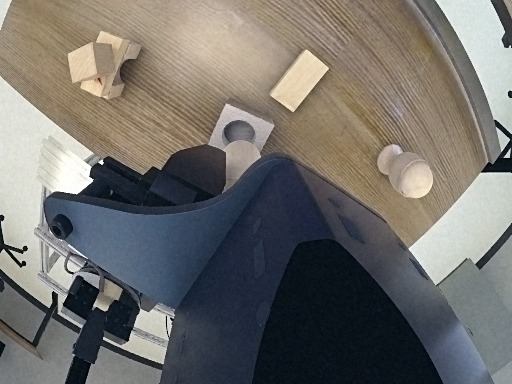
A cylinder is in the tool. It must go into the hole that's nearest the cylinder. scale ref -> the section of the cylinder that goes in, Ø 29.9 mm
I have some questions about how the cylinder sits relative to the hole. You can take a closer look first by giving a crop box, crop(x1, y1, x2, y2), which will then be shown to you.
crop(170, 90, 300, 220)
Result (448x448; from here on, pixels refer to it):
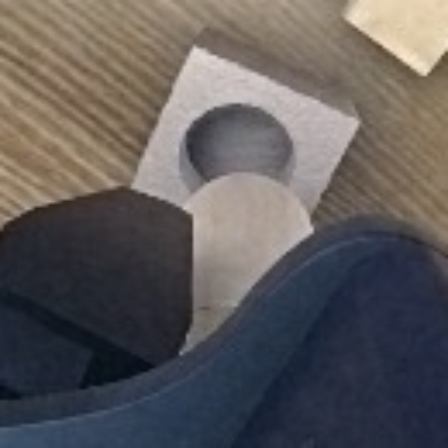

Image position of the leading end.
x=243, y=240

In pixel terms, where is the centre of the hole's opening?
x=236, y=160

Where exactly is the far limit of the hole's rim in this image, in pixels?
x=231, y=215

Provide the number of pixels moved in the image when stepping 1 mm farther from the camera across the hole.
3.7

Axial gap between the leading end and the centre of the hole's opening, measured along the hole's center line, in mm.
Hard to tell from this far: roughly 25 to 47 mm. A closer look would settle it.

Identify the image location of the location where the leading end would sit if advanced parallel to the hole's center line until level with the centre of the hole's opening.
x=247, y=184

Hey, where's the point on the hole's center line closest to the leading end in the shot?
x=230, y=212

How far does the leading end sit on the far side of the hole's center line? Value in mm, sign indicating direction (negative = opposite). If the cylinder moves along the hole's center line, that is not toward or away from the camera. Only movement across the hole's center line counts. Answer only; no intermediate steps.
+6.2

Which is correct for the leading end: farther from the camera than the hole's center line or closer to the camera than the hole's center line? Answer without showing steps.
Farther

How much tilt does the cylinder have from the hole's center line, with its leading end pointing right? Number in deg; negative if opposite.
-1

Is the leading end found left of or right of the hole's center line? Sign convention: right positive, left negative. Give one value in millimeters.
+3.4

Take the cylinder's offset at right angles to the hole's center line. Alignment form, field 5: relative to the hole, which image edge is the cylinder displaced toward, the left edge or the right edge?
Right edge

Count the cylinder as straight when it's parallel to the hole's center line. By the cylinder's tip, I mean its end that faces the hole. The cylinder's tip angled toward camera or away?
away

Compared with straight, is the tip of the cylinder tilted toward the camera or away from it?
The tip is tilted 9° away from the camera.
